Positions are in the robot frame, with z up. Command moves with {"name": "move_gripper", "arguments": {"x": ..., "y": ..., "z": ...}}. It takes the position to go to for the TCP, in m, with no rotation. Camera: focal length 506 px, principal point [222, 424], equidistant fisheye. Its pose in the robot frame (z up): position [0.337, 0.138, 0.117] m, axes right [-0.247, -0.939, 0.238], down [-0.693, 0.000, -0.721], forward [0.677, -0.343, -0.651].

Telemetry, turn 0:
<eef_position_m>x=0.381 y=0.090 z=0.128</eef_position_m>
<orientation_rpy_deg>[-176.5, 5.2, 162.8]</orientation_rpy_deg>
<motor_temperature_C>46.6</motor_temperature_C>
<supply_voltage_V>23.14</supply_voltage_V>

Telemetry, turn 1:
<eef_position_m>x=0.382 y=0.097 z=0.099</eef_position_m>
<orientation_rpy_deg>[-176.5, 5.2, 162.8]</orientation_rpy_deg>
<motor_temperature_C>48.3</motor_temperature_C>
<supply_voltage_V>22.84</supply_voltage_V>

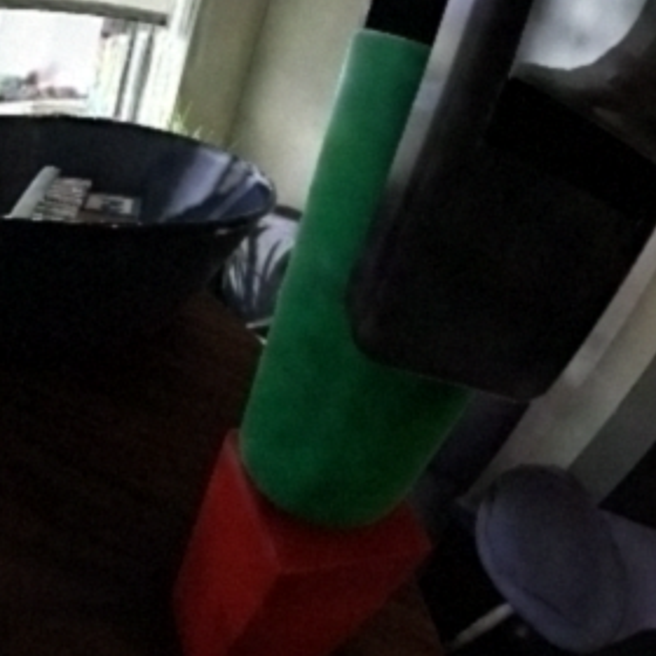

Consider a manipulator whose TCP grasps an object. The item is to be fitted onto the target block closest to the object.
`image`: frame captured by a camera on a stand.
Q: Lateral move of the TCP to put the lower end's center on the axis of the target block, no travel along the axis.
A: {"name": "move_gripper", "arguments": {"x": 0.378, "y": 0.096, "z": 0.099}}
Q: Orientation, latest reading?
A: [-176.5, 5.2, 162.8]
